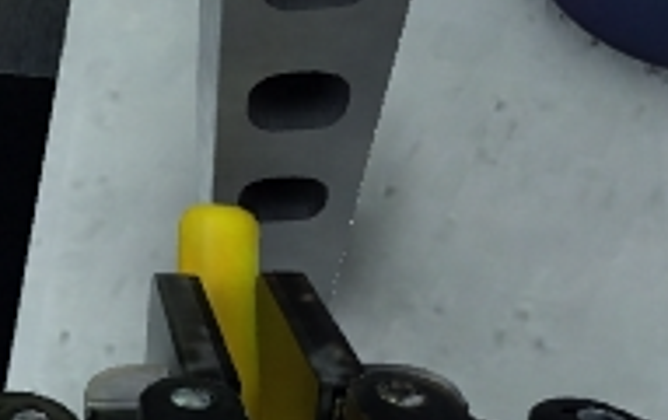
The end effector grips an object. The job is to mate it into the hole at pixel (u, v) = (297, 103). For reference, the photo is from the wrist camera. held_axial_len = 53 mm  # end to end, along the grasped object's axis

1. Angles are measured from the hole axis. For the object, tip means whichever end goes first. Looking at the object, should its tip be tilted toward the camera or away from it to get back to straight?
away
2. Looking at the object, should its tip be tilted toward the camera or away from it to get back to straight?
away
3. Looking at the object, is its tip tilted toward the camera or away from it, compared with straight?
toward
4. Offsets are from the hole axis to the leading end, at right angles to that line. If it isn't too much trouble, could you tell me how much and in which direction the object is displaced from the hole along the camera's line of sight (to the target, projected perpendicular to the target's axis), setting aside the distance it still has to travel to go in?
17 mm away from the camera
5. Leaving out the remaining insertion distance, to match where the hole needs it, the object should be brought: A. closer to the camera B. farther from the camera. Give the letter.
A
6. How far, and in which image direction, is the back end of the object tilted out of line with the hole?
6° to the left
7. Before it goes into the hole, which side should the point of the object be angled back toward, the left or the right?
It should be angled back toward the left.
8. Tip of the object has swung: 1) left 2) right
2
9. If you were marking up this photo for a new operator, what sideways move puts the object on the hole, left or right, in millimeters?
Right, 13 mm
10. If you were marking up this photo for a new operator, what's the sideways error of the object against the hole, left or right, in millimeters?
Left, 13 mm
